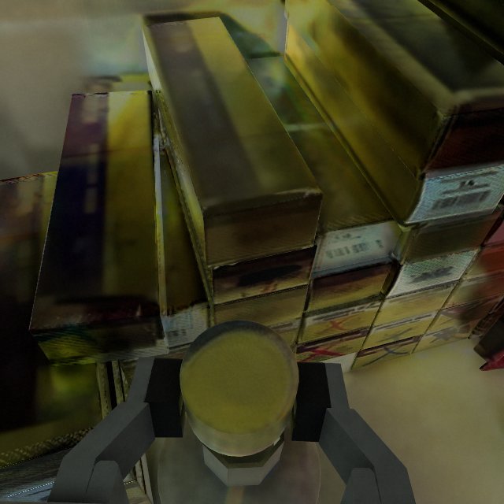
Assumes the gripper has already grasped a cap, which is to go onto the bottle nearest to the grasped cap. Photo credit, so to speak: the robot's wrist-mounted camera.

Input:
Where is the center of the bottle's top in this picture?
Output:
[242, 425]
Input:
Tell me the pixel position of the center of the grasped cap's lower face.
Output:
[238, 401]
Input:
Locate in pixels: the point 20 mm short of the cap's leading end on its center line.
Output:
[239, 377]
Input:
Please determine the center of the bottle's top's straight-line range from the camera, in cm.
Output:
15.8 cm
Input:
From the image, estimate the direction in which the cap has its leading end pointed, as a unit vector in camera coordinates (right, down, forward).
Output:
[-0.03, 0.61, 0.79]
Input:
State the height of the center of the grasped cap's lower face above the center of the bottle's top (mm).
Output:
7.2 mm
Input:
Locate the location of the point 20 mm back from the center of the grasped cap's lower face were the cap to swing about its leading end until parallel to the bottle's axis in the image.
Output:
[240, 373]
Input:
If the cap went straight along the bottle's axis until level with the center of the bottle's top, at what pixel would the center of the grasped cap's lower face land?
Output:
[238, 410]
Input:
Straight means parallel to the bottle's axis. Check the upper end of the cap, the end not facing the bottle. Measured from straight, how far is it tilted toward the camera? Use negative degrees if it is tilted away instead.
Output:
3°
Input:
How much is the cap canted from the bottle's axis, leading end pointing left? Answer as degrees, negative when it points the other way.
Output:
0
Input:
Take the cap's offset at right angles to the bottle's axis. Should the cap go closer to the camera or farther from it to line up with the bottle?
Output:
Closer
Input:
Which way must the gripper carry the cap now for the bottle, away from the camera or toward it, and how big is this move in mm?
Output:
Toward the camera, 4.8 mm.
